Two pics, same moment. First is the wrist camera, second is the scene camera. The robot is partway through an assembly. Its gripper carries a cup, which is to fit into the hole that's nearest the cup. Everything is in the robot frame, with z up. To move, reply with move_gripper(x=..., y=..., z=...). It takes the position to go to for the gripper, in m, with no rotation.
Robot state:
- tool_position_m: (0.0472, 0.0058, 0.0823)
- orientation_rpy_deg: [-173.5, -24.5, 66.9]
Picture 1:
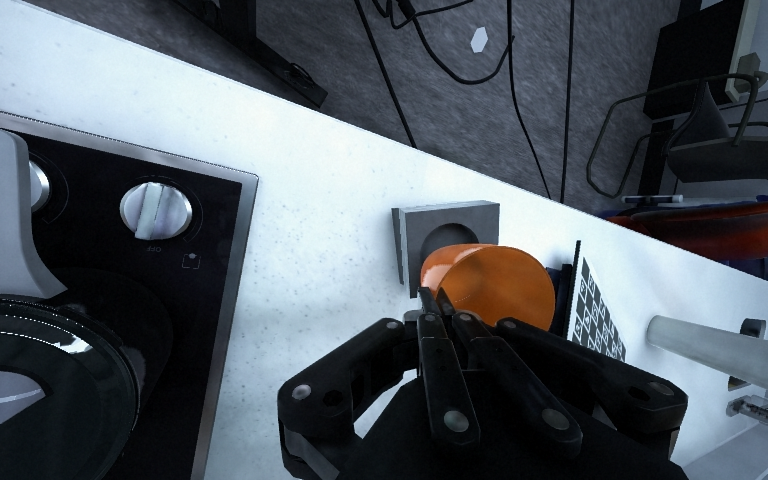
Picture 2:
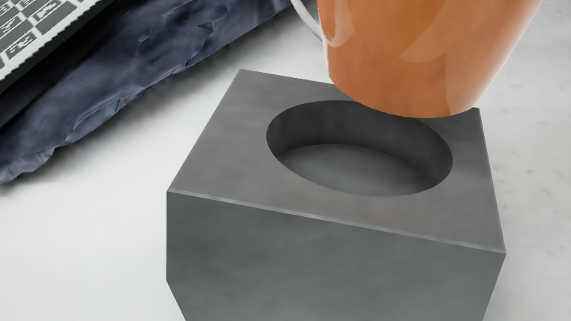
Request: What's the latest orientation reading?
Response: [-173.5, -24.5, 66.9]

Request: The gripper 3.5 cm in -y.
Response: move_gripper(x=0.0472, y=-0.0292, z=0.0823)
